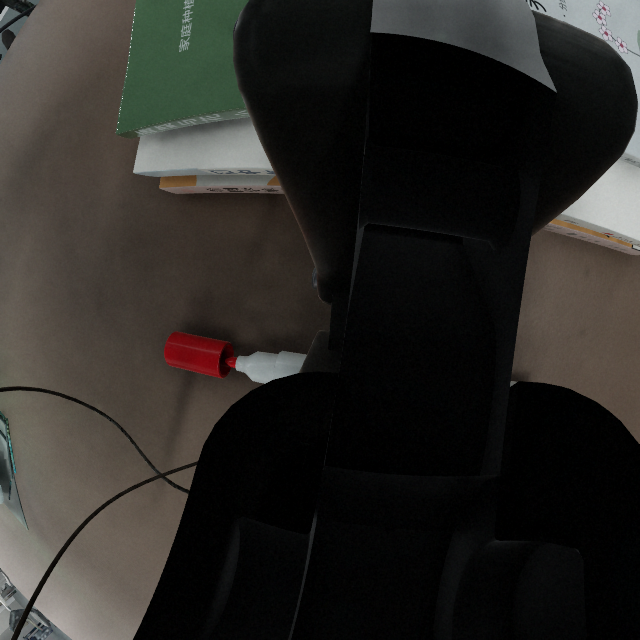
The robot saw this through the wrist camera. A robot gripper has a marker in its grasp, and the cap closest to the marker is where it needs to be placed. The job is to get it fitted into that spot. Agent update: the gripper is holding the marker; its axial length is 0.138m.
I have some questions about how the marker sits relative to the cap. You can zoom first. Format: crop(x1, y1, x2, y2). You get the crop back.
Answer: crop(180, 310, 290, 420)
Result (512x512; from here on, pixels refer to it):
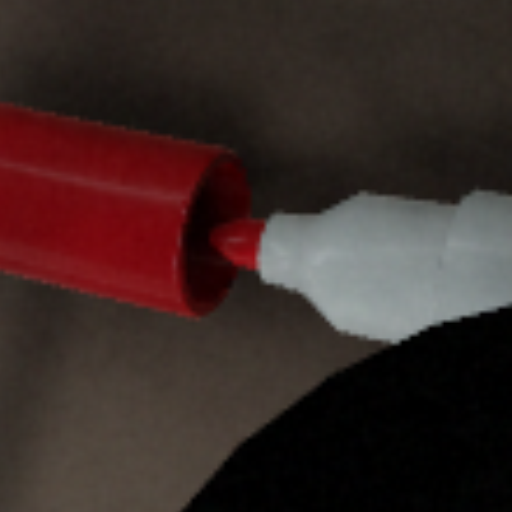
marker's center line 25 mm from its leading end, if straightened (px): [467, 287]
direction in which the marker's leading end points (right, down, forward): [-0.98, -0.13, 0.14]
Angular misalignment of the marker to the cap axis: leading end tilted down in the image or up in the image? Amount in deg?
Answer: down, 1.1°
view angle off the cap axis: 66.7°
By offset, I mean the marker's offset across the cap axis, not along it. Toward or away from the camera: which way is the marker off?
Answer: Toward the camera
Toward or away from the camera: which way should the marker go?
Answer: Away from the camera
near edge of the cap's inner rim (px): [187, 228]
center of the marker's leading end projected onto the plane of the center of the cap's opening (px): [200, 233]
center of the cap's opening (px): [216, 234]
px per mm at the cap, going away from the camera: 4.1
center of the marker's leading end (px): [213, 236]
